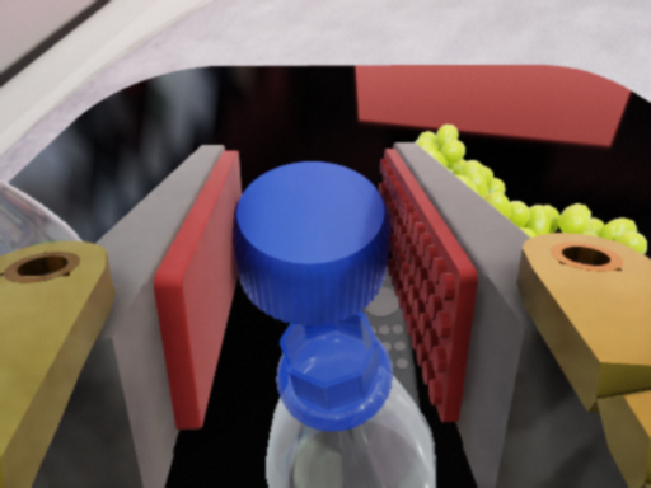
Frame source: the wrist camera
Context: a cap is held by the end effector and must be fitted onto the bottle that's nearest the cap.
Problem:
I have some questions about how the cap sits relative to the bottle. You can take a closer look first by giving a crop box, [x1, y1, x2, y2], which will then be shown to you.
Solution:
[160, 170, 440, 450]
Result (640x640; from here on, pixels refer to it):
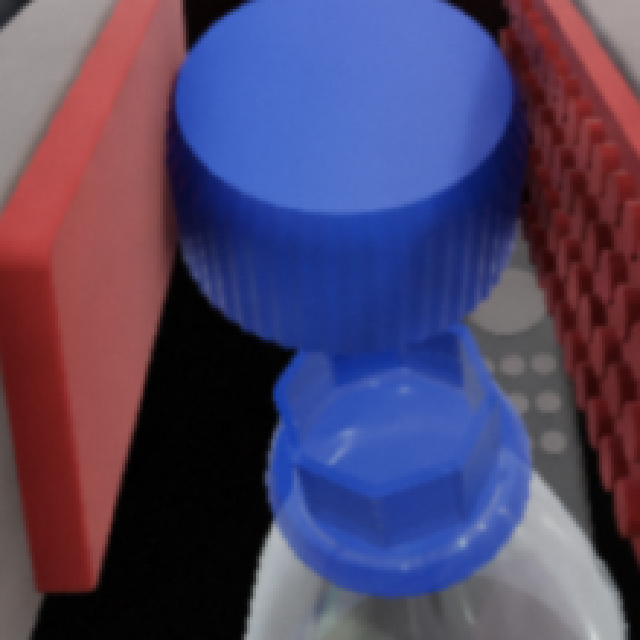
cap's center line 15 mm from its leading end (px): [344, 94]
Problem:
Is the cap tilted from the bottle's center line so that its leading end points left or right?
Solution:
left
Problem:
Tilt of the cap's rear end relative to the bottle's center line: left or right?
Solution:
right
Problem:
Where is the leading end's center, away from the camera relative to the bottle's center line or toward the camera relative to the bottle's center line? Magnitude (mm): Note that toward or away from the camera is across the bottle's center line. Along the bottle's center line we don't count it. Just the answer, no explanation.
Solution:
0 mm
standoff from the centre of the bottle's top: 31 mm
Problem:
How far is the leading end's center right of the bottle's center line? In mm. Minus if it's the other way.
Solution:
0
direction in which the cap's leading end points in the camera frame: [0.00, 0.68, 0.74]
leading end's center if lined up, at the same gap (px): [349, 212]
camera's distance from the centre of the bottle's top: 13.2 cm
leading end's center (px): [348, 214]
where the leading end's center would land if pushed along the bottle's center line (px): [383, 394]
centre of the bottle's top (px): [384, 392]
